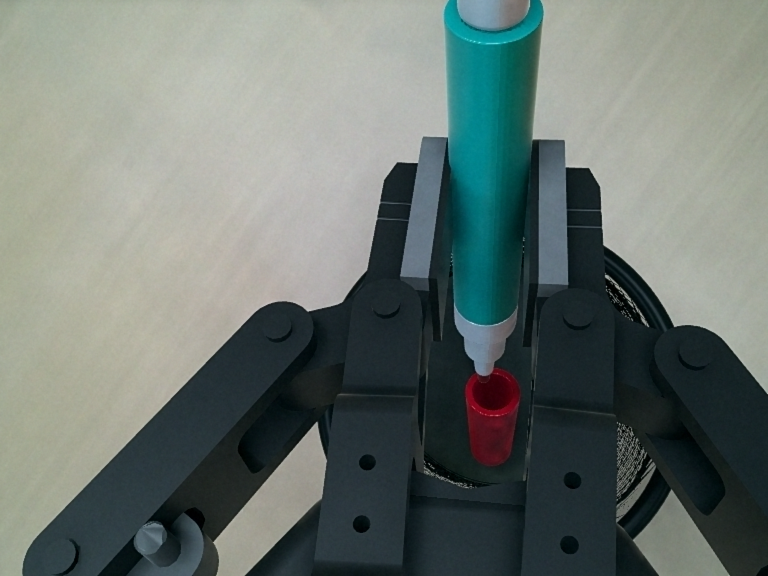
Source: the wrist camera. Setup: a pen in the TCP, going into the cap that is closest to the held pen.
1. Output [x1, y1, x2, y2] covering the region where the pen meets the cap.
[410, 310, 550, 450]
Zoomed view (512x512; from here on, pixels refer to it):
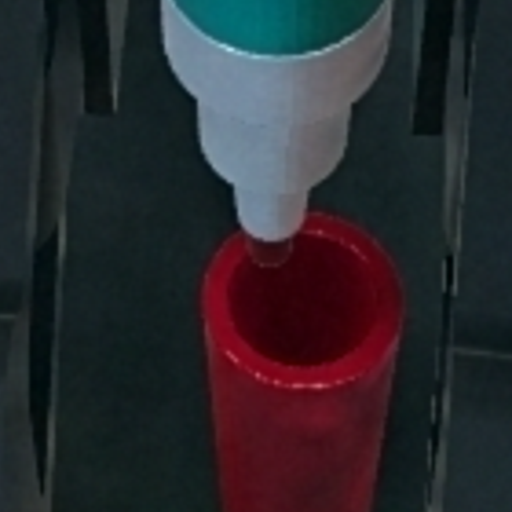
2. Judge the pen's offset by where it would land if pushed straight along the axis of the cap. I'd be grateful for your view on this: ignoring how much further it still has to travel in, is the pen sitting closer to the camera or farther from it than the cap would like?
closer
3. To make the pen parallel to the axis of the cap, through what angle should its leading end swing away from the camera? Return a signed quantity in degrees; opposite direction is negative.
-1
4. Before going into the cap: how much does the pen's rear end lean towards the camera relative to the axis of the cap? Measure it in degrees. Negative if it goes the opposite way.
1
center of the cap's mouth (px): (302, 298)
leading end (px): (269, 253)
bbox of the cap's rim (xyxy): [229, 233, 377, 364]
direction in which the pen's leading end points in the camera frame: [0.09, 0.56, 0.83]
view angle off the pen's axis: 27°
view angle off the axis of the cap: 27°
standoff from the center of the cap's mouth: 11.1 mm
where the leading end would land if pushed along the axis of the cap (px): (269, 316)
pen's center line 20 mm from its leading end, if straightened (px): (271, 128)
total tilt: 1°
